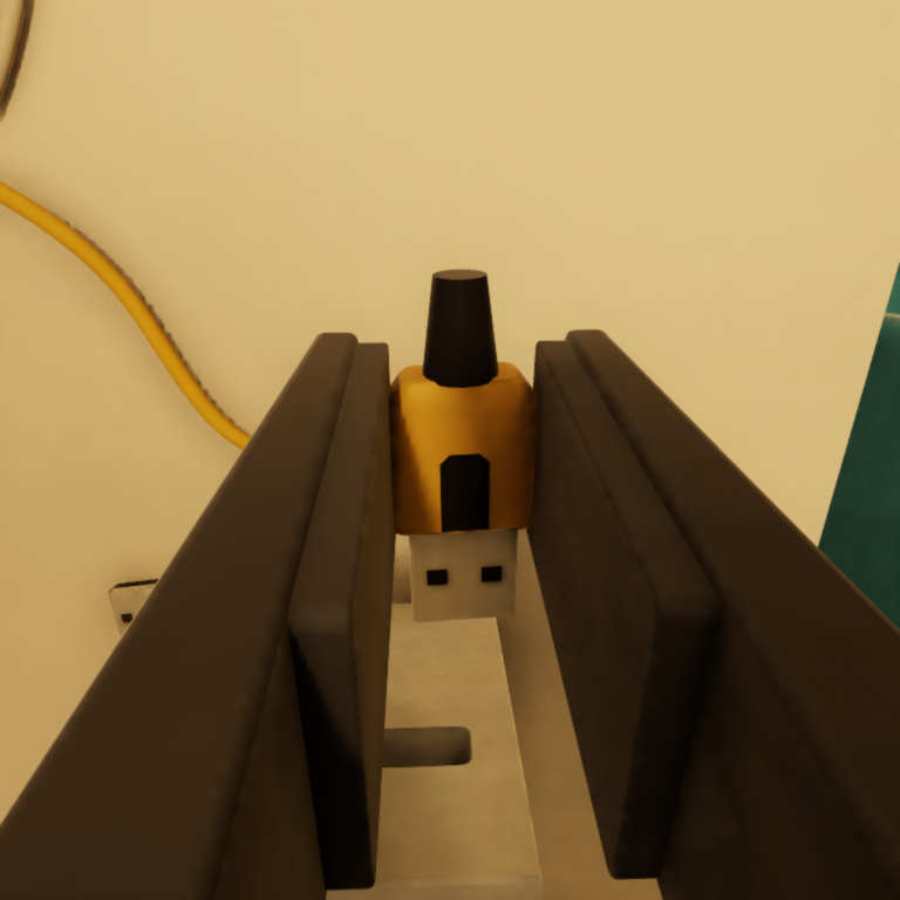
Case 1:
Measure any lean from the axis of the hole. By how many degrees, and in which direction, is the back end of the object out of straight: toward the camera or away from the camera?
8.7°, toward the camera
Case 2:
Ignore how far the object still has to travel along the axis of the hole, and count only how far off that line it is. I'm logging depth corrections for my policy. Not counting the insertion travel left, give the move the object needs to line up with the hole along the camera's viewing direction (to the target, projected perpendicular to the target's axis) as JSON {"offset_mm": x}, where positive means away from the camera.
{"offset_mm": 18}
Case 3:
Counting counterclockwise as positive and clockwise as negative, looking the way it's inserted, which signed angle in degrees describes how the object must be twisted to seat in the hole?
-3.2°
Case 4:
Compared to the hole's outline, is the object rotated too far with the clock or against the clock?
against
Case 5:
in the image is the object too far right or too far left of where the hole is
too far right
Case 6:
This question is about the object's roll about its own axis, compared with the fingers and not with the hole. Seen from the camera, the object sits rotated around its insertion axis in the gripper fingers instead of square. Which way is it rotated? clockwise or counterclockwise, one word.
counterclockwise
